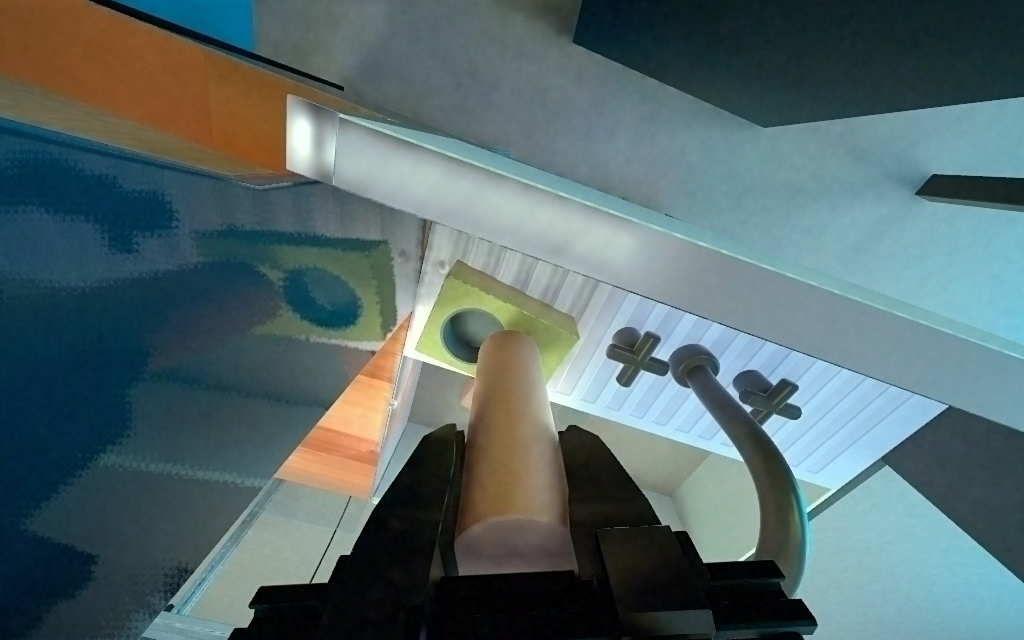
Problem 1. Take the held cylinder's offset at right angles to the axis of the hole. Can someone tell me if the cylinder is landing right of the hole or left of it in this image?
It's landing right of it.
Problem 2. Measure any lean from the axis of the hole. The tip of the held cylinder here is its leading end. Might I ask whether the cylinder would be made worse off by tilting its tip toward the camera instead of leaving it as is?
No
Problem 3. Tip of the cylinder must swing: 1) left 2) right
2
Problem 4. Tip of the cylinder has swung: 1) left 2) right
1
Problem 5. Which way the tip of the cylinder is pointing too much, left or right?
It points too much to the left.
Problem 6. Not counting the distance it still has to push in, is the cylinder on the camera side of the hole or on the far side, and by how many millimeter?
On the camera side, 4.5 mm.
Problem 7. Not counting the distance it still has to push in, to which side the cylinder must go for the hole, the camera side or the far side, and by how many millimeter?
To the far side, 4.5 mm.
